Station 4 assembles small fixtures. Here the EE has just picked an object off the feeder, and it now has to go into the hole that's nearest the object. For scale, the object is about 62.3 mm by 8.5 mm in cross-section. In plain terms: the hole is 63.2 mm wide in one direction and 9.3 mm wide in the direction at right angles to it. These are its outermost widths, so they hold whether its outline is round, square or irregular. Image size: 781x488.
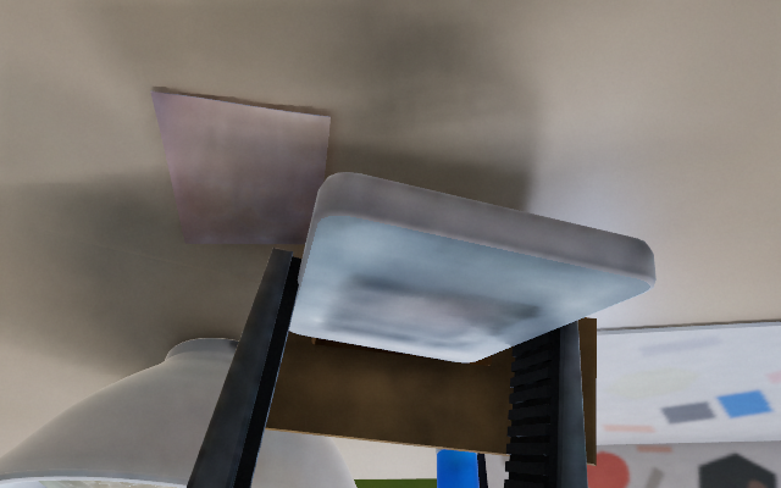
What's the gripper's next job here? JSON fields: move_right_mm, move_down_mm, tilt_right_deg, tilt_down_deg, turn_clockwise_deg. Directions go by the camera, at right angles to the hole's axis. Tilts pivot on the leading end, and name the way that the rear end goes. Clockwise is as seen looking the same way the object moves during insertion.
{"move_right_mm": 8.6, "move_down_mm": 0.7, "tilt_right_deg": -7, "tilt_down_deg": 7, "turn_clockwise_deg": -2}
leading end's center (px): (381, 337)
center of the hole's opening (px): (403, 341)
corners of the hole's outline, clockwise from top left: (315, 316), (492, 339), (491, 366), (311, 344)
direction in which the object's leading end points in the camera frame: [-0.24, 0.36, 0.90]
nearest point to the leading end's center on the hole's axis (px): (407, 339)
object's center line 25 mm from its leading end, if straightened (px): (390, 329)
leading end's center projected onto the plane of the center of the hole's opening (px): (379, 339)
